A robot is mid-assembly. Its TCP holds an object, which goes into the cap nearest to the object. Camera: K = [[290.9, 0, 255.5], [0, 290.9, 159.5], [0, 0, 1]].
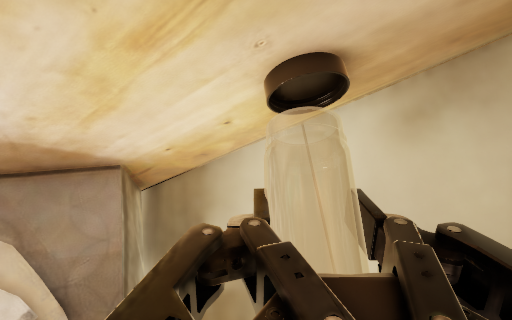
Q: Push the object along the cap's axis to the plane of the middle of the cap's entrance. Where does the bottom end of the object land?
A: [296, 98]

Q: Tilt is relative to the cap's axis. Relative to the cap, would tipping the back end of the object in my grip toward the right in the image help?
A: Yes

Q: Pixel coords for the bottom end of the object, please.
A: [303, 128]

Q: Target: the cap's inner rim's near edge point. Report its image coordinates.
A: [303, 75]

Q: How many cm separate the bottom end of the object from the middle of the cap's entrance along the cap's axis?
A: 1.98 cm

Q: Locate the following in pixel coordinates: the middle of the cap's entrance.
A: [307, 95]

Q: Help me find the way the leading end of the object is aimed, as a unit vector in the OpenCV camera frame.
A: [-0.01, -0.90, 0.43]

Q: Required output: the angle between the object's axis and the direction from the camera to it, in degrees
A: 59 degrees

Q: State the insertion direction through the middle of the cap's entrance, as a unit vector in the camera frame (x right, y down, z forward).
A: [-0.16, -0.95, 0.29]

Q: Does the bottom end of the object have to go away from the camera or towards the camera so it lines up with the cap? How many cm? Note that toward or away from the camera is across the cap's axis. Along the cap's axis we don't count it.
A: 0.00 cm

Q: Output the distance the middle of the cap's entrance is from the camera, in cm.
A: 18.3 cm

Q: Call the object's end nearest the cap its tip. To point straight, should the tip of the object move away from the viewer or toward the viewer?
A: toward

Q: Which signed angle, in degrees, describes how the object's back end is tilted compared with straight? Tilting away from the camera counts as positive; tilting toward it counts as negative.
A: -10°

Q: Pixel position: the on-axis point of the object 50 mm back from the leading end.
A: [311, 211]

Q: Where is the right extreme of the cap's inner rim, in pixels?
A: [348, 85]
